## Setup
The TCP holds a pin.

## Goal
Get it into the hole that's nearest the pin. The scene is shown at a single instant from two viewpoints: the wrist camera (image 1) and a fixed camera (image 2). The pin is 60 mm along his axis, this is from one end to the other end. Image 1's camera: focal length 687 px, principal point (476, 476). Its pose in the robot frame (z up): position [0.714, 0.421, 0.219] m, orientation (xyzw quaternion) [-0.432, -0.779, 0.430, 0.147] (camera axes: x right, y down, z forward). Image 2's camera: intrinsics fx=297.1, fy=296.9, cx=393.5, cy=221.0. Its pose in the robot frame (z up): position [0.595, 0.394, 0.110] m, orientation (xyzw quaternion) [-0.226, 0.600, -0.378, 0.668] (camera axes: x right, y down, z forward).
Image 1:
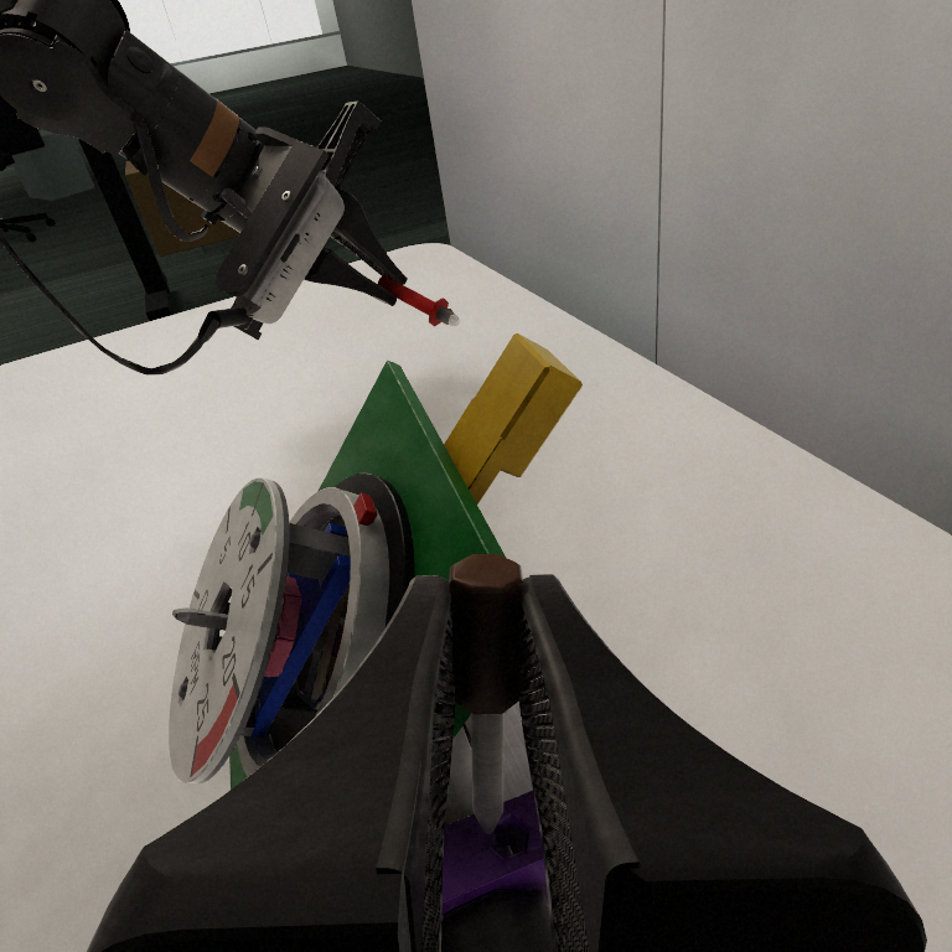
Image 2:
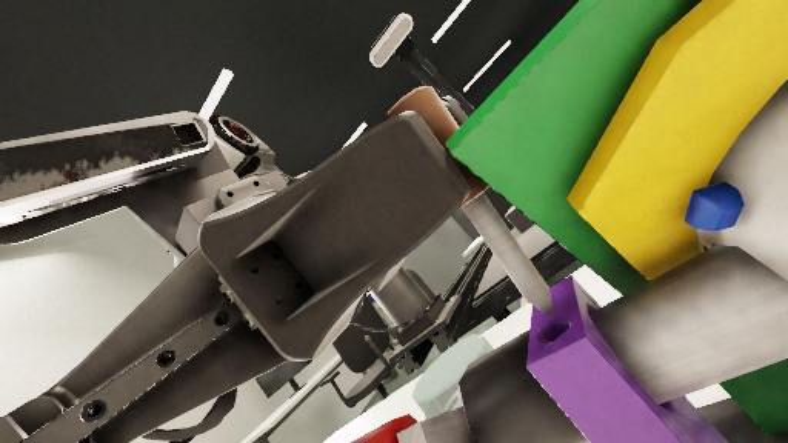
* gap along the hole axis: 2 mm
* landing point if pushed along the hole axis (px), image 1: (490, 836)
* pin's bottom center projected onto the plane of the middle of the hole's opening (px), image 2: (557, 320)
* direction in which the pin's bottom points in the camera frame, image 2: [0.58, 0.81, 0.08]
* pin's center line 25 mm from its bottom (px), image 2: (492, 228)
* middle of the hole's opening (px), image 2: (552, 329)
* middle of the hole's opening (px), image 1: (506, 836)
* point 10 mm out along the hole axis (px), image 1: (500, 810)
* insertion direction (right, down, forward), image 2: [0.63, 0.76, -0.18]
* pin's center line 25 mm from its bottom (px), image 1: (487, 733)

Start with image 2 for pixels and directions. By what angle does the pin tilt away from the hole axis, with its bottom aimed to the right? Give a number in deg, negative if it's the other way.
-7

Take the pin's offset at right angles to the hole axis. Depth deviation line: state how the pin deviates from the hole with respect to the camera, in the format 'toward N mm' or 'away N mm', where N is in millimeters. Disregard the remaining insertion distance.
away 3 mm

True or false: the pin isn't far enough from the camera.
False
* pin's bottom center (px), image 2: (550, 312)

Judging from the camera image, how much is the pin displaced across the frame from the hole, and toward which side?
2 mm toward the right

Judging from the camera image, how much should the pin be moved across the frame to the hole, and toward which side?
2 mm toward the left

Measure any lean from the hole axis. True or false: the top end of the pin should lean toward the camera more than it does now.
False

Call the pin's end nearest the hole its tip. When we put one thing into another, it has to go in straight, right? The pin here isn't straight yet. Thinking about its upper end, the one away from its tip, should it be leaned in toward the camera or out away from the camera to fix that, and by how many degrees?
Out away from the camera, 14 degrees.
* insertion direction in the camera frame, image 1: [0.14, 0.80, 0.59]
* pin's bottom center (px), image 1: (488, 830)

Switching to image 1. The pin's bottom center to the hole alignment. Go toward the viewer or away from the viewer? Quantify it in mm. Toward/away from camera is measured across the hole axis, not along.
toward, 1 mm

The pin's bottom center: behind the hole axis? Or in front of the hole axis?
behind
